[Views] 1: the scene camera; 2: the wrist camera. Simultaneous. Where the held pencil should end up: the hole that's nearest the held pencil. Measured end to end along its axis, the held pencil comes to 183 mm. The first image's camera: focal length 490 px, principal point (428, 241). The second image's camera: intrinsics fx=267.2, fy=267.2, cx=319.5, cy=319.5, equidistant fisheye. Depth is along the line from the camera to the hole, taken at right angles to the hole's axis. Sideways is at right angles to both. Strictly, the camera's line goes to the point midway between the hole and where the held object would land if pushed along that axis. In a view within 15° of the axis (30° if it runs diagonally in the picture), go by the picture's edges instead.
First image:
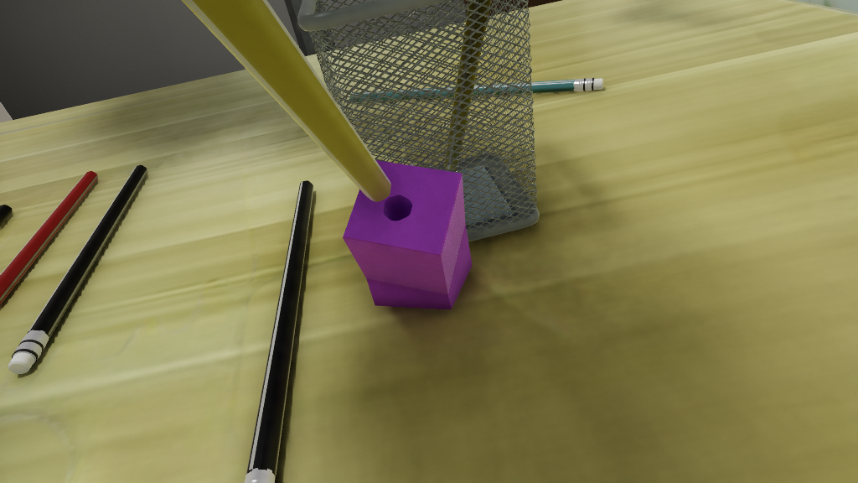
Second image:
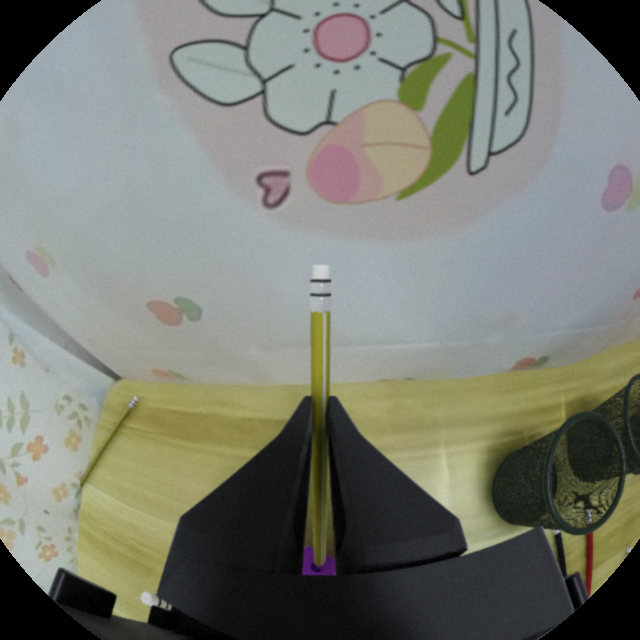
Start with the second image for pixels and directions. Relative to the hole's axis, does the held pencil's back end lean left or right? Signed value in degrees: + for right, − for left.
12

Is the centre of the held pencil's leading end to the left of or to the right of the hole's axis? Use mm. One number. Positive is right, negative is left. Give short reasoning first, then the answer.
Leading end at (319, 561), hole at (316, 566)
Gap along the axis ≈ 13.9 mm
Pushed straight in, it lands at (321, 566)
Its miss has a component of 4.7 px right
Scale that way ≈ 1.38 px/mm
Offset = 4.7 / 1.38 = 3.4 mm
Answer: 3.4

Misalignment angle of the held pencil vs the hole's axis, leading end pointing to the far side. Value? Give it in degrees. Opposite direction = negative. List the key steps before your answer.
Leading end at (319, 561)
50 mm back along its center line: (319, 521)
If it were straight, that would be at (309, 539)
The difference has a component of 14.5 px to the far side
At about 1.58 px/mm, that's 14.5 / 1.58 = 9.2 mm
Its back end leans asin(9.2 / 50) = 11° that way, so its leading end points to the near side
Answer: -11

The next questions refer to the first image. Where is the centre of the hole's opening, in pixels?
(397, 207)

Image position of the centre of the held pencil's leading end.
(377, 188)

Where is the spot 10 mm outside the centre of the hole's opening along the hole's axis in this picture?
(391, 190)

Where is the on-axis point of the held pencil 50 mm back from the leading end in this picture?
(313, 108)

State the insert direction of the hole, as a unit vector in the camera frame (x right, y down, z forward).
[0.10, 0.43, 0.90]

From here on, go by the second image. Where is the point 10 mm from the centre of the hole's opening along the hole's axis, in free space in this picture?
(315, 563)

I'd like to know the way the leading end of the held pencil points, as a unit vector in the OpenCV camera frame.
[0.00, 0.99, 0.15]

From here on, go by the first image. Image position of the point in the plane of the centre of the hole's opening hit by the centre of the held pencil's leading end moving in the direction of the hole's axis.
(386, 213)

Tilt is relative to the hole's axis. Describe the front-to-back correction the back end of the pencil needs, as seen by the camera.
Leaning away from the camera

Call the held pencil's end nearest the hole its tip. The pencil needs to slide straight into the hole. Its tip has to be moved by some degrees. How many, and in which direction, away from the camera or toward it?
15 degrees, toward the camera.
